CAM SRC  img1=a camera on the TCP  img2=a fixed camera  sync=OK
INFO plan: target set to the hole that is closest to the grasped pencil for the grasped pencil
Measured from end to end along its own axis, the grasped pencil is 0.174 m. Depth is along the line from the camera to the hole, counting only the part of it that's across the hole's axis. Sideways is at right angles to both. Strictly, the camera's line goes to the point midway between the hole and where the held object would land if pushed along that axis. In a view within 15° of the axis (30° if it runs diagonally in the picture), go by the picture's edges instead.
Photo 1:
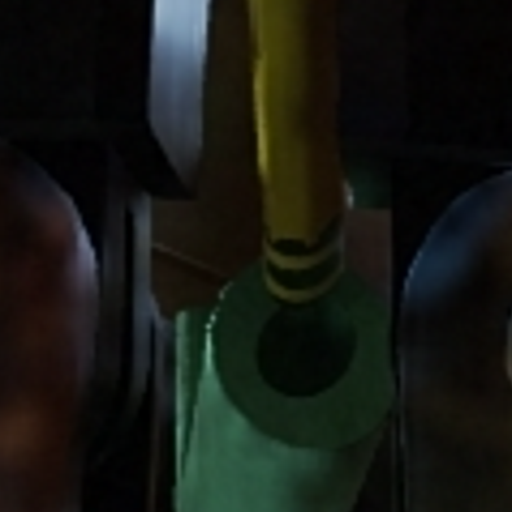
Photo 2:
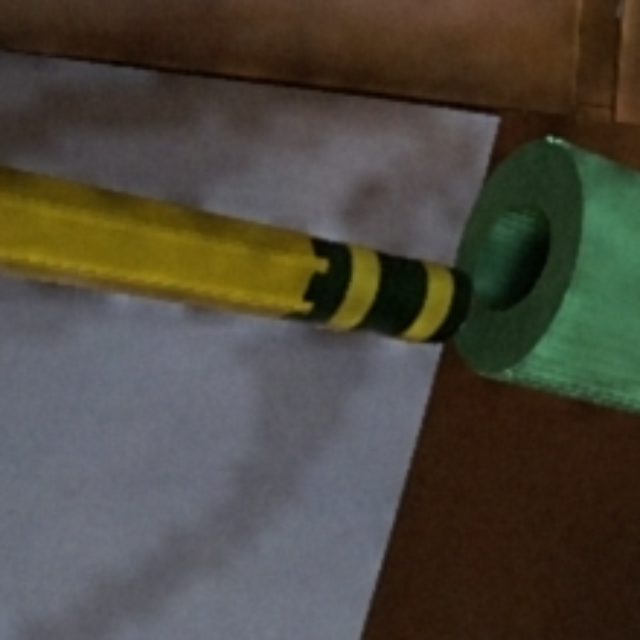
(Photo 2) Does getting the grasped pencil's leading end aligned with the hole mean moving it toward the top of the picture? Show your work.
Leading end at (456, 306), hole at (510, 258)
Gap along the axis ≈ 2.1 mm
Pushed straight in, it lands at (478, 312)
Its miss has a component of 61.4 px toward the bottom of the picture
Scale that way ≈ 12.75 px/mm
Offset = 61.4 / 12.75 = 4.8 mm
Final answer: yes

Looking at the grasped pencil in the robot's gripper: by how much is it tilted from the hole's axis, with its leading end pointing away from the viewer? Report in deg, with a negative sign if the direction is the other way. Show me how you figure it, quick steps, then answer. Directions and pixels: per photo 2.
If it were straight, the grasped pencil would be seen about 62° from end-on
It's seen about 55° from end-on
Its back end leans 62 - 55 = 7° toward the viewer, so its leading end points away from the viewer
Final answer: 7

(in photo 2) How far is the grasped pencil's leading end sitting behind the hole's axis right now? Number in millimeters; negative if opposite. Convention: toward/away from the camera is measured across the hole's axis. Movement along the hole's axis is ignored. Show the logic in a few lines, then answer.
Photo 2: leading end at (456, 306), hole at (510, 258)
Photo 1: leading end at (308, 280), hole at (306, 345)
Let g be the gap along the axis, d the offset away from photo 2's camera, and s the offset downward in photo 2
s ≈ 4.8 mm
In photo 2 it looks 3.0 mm out along the axis: 0.87 g + 0.5 d - 0.02 s = 3.0
In photo 1 it looks -1.5 mm across the axis (right is positive): 0.72 d - 0.7 s = -1.5
Solving: g = 2.1 mm, d = 2.6 mm
Final answer: 2.6
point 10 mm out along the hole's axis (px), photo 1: (319, 298)
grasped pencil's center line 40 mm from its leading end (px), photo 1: (300, 47)
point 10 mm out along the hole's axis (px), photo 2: (398, 222)
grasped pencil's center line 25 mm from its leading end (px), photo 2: (149, 247)
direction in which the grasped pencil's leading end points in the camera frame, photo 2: [0.80, 0.04, 0.60]
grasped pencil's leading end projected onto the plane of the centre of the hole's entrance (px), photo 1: (305, 289)
